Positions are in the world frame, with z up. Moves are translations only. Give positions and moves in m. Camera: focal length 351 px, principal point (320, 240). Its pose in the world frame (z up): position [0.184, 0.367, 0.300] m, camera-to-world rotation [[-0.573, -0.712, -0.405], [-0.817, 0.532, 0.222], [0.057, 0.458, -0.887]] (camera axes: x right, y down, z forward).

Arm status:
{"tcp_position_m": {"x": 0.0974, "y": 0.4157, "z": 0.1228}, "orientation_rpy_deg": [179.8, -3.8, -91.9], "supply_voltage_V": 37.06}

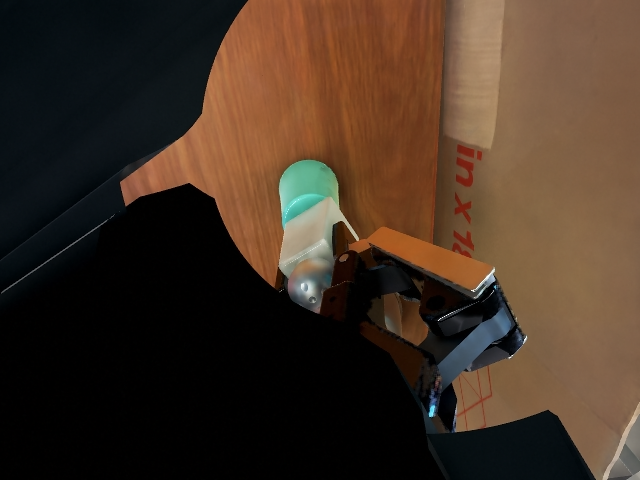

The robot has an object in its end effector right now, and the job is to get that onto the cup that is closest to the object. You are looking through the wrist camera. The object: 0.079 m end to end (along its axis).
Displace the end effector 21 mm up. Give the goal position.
{"x": 0.0974, "y": 0.4157, "z": 0.1438}
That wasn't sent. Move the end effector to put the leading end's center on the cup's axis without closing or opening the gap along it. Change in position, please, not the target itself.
{"x": 0.0071, "y": 0.0033, "z": 0.0000}
